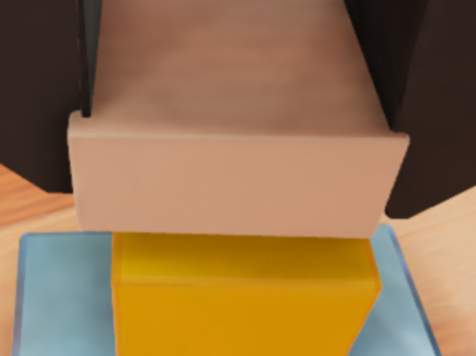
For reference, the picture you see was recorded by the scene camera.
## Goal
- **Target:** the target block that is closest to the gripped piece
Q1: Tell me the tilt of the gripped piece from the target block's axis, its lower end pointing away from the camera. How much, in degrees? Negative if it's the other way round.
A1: -2
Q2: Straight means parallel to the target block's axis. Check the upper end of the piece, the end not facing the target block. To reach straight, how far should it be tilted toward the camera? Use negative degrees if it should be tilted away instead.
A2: 2°
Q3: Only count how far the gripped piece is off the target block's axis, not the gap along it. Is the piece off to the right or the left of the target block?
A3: It's off to the left.
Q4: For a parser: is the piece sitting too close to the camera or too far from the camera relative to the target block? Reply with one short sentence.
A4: It is too far from the camera.
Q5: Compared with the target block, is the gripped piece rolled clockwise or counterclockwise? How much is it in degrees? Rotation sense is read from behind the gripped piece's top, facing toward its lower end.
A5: clockwise, 1°
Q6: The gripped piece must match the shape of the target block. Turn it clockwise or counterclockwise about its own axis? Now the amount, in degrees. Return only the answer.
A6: counterclockwise, 1°
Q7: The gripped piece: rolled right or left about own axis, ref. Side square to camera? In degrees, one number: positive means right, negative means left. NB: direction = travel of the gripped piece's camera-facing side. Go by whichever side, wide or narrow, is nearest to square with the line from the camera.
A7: 8
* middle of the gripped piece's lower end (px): (214, 128)
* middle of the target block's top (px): (232, 171)
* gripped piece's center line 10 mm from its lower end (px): (220, 63)
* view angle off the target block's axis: 38°
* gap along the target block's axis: 5 mm
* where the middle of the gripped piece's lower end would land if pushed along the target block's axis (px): (211, 156)
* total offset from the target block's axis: 3 mm
